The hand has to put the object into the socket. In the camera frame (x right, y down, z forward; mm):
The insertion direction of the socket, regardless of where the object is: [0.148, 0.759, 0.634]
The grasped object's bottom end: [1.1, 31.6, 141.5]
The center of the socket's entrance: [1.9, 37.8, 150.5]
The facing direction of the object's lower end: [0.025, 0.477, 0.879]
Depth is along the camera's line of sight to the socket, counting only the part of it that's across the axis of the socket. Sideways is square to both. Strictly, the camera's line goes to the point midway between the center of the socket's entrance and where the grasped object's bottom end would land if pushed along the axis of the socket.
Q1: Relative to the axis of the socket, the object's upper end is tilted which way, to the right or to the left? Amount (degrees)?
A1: Right, 3 degrees
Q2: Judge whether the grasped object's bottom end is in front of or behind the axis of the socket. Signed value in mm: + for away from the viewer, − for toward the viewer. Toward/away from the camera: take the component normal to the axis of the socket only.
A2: -3.0
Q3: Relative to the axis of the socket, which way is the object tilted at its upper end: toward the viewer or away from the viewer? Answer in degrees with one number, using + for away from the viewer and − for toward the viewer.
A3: -23
